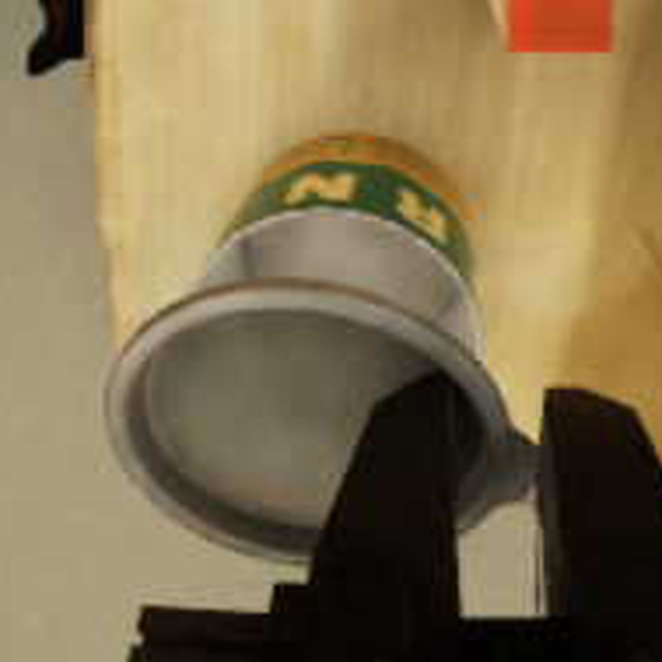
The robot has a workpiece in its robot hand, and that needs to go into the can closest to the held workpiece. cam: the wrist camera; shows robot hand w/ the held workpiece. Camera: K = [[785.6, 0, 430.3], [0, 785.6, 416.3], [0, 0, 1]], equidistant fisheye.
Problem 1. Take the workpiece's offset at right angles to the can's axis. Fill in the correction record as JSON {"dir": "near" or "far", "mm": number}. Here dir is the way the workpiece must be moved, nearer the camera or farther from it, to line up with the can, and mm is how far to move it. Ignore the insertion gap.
{"dir": "far", "mm": 10.5}
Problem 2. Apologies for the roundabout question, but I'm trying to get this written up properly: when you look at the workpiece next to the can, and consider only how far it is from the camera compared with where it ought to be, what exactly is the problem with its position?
It's too close to the camera
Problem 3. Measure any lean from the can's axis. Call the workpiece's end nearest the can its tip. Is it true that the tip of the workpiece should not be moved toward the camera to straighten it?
Yes
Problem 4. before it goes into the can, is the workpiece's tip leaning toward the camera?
yes
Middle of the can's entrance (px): (331, 347)
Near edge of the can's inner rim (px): (362, 218)
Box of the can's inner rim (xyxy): [192, 213, 476, 456]
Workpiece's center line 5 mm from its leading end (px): (306, 440)
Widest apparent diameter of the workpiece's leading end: 344 px
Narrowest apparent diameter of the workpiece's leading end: 240 px
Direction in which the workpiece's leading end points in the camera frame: [0.03, -0.72, 0.69]
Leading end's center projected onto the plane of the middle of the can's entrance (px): (337, 305)
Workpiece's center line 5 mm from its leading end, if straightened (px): (306, 437)
